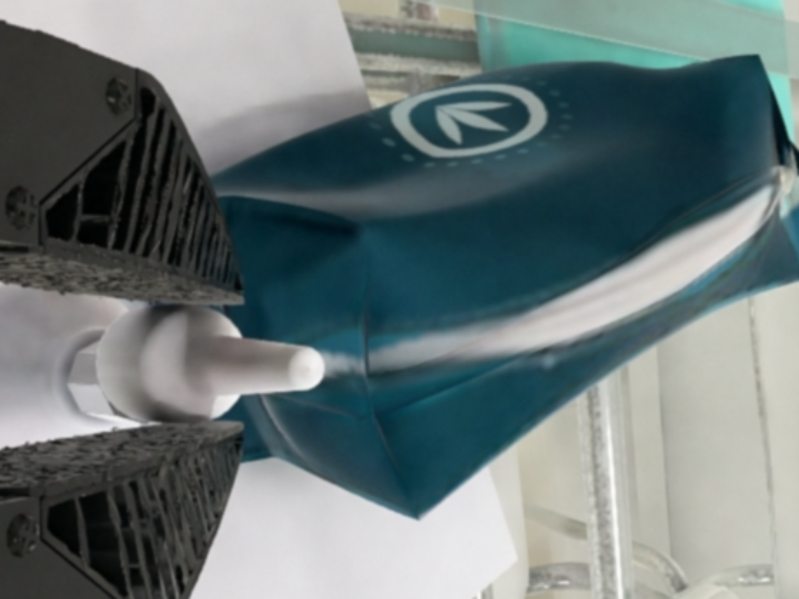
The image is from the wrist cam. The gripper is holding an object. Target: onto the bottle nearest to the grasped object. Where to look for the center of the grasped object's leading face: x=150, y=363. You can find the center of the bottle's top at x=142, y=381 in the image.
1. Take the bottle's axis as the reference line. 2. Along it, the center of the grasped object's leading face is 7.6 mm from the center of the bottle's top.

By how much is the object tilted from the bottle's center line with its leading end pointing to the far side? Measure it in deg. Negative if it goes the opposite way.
-1

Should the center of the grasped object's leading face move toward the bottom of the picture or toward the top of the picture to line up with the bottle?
Down

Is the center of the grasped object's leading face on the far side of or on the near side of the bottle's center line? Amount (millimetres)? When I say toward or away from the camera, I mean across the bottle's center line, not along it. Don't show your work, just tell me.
Near side, 3 mm

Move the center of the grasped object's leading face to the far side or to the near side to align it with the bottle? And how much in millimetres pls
Far side, 3 mm

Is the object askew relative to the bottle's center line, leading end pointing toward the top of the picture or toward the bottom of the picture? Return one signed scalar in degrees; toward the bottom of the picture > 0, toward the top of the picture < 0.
0

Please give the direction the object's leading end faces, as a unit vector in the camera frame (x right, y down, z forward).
[-0.80, -0.02, 0.60]

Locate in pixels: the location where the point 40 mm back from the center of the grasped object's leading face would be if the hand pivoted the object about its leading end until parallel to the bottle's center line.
x=297, y=369

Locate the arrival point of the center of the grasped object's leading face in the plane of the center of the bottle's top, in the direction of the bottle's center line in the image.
x=127, y=362

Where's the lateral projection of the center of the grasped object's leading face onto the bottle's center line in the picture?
x=165, y=382
